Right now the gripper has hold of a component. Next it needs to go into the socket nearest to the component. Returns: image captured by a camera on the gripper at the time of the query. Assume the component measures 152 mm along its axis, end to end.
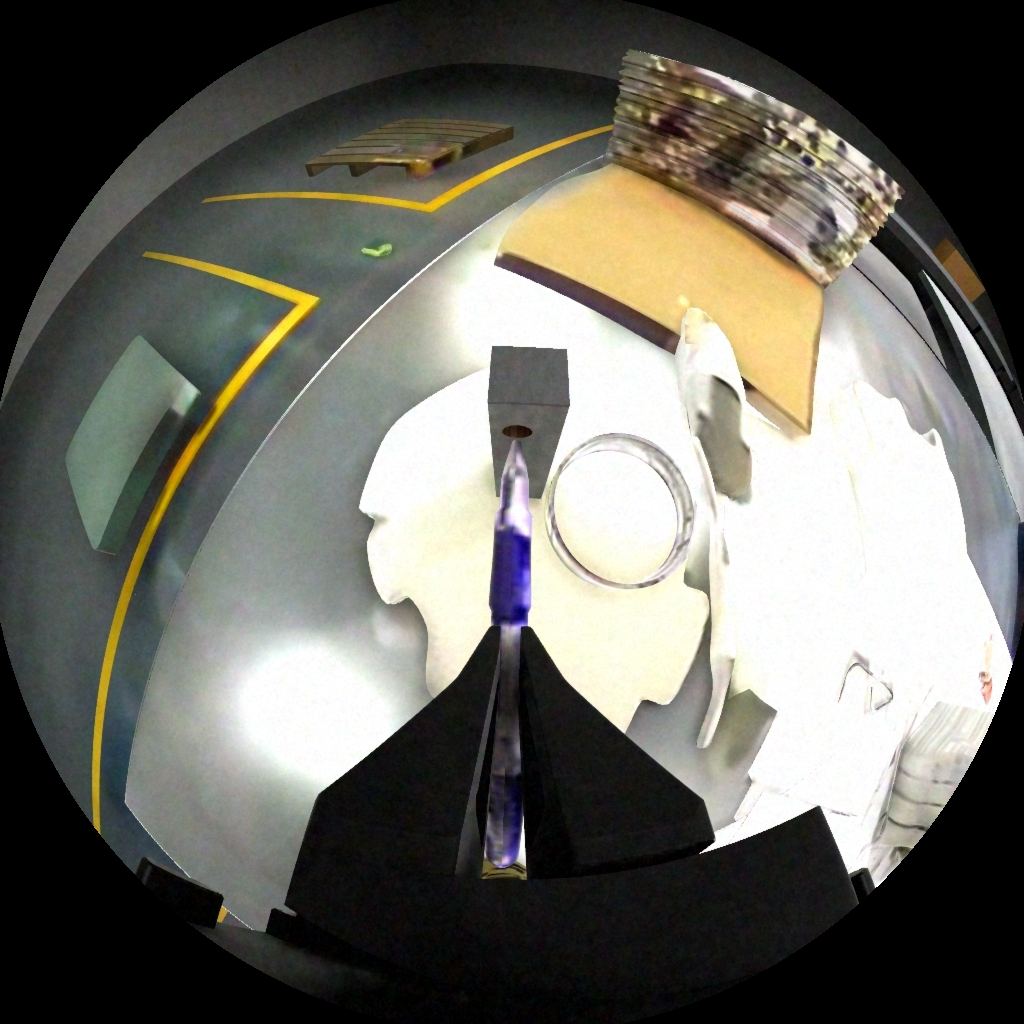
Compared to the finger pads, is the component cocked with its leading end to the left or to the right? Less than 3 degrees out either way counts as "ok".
ok
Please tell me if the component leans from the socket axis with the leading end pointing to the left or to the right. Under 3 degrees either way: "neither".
neither
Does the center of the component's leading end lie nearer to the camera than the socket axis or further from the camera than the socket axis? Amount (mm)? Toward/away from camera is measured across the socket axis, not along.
3 mm further
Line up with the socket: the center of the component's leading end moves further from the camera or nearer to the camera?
Nearer
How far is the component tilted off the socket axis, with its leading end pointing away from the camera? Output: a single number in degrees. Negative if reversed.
0
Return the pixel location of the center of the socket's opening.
[517, 432]
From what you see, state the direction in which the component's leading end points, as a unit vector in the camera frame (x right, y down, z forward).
[0.03, -0.97, 0.25]
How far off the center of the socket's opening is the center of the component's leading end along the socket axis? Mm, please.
2 mm
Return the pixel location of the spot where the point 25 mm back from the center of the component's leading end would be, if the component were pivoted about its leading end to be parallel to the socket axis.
[514, 512]
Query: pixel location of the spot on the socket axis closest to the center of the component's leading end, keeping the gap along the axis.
[517, 437]
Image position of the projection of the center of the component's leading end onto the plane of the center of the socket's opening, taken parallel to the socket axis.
[516, 436]
